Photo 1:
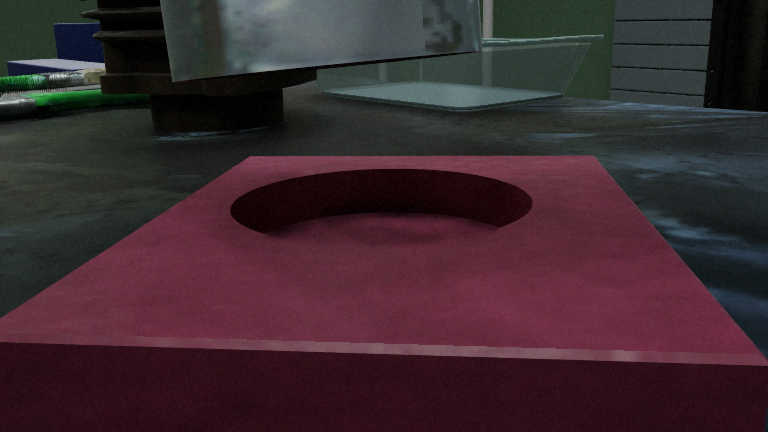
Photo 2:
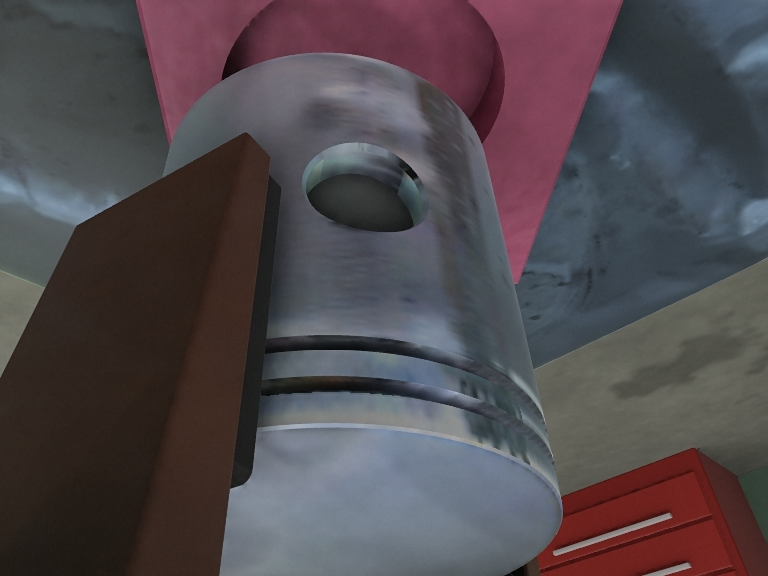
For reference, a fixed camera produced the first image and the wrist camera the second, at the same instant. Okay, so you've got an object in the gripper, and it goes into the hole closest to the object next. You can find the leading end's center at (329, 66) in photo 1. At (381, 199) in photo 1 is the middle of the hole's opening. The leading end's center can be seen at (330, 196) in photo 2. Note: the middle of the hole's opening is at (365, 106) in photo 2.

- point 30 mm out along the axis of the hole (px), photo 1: (377, 38)
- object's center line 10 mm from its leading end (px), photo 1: (323, 11)
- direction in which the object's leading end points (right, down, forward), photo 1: [0.10, 0.98, 0.20]
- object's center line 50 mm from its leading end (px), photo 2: (328, 453)
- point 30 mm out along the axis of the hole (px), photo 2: (383, 215)
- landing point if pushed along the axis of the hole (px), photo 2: (320, 106)
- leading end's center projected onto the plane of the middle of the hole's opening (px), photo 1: (335, 198)
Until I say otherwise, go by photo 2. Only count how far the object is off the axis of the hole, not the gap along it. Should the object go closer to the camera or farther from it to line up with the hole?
Farther
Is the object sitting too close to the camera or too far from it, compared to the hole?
Too close
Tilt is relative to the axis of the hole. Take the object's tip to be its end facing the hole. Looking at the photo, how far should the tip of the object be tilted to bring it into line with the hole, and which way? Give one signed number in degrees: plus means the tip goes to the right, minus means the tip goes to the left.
-4.2°
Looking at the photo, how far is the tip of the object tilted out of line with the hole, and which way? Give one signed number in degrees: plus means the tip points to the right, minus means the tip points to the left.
4.2°
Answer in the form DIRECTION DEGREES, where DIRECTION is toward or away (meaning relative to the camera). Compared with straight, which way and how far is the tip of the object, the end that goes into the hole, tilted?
away 4.2
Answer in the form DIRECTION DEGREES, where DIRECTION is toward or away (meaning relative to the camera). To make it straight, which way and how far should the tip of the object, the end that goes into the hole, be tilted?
toward 4.2
